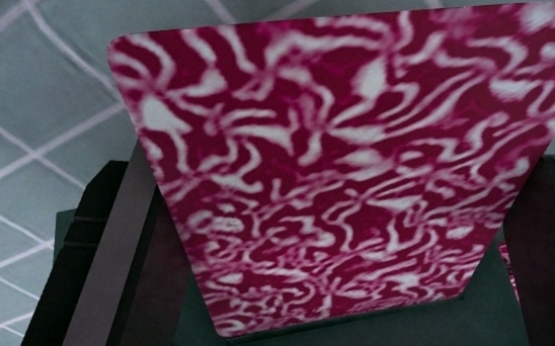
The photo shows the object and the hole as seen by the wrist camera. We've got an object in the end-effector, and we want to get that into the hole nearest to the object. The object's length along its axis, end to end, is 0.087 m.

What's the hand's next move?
Tilt the object's rear end 5 degrees left and 9 degrees down in the image, pivoting on its leading end. Then push it straight in.
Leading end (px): x=342, y=316
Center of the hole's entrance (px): x=344, y=319
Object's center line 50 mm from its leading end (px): x=357, y=202
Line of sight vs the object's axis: 20 degrees
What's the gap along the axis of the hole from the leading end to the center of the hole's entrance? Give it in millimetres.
Unclear when looking along the axis: roughly 1 to 15 mm. A side view would help.
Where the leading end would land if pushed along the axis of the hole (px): x=343, y=319
